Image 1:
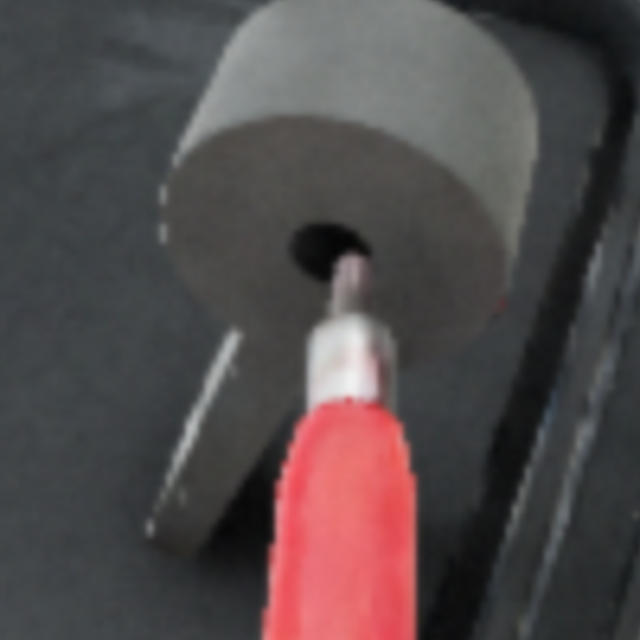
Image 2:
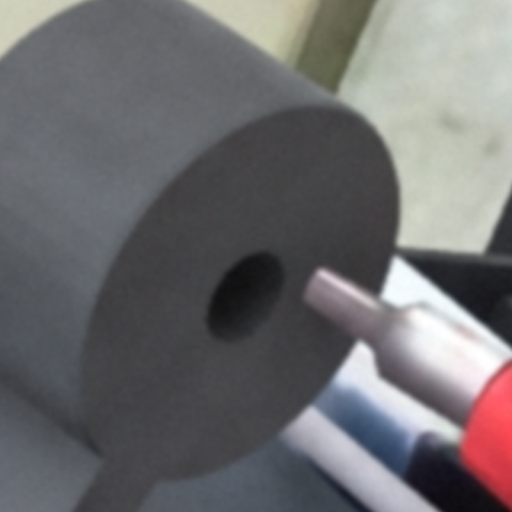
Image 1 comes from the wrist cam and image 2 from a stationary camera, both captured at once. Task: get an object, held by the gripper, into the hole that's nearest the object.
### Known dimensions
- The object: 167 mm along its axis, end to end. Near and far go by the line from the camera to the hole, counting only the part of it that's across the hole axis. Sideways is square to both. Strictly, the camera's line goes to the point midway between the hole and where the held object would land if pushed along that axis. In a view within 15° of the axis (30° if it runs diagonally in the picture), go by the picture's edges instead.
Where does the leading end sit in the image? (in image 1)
x=354, y=265

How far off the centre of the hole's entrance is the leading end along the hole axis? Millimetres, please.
3.5 mm

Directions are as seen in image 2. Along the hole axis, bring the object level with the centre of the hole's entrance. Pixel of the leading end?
x=284, y=263

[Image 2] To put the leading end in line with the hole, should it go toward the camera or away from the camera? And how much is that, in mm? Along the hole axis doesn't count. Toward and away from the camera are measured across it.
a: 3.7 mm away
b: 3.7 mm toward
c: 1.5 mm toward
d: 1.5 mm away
c

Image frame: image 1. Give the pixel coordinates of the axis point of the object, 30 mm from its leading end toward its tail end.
x=344, y=566

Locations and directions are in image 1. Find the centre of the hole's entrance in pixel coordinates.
x=330, y=254

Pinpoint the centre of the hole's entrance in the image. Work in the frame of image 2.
x=245, y=297

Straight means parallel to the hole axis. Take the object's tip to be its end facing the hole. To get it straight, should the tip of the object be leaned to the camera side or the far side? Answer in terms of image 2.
Lean it 10° to the far side.

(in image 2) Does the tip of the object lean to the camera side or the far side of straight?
It leans to the camera side, by 10°.

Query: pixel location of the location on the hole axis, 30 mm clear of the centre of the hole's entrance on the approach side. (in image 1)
x=241, y=528

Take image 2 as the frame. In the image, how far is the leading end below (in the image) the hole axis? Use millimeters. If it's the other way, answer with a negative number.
-3.7

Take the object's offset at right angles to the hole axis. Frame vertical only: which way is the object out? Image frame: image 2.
Toward the top

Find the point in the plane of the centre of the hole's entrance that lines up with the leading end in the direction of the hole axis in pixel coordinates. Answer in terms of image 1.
x=363, y=237

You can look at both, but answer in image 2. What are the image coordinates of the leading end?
x=316, y=285

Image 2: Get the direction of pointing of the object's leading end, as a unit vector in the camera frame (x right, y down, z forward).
[-0.80, -0.48, 0.36]

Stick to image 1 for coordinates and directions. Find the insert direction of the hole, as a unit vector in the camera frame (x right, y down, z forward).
[0.23, -0.72, 0.65]
